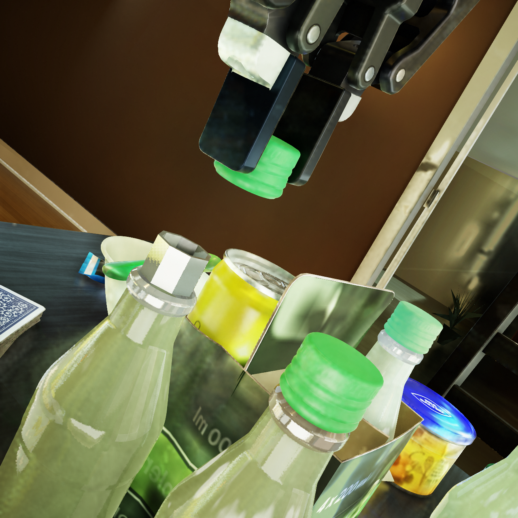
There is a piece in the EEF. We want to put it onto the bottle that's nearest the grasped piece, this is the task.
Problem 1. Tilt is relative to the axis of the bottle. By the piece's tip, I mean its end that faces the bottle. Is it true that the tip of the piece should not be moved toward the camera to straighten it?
No
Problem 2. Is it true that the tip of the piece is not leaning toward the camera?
Yes
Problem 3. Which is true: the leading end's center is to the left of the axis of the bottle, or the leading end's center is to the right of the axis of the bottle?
right
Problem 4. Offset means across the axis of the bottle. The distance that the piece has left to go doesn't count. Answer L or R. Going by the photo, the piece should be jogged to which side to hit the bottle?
L
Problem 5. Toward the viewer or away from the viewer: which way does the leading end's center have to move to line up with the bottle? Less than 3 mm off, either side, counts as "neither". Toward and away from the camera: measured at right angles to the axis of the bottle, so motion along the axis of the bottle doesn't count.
toward
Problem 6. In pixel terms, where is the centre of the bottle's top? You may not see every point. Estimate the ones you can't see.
(185, 245)
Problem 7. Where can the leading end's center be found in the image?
(245, 183)
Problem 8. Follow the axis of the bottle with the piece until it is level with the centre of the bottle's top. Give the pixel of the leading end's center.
(208, 252)
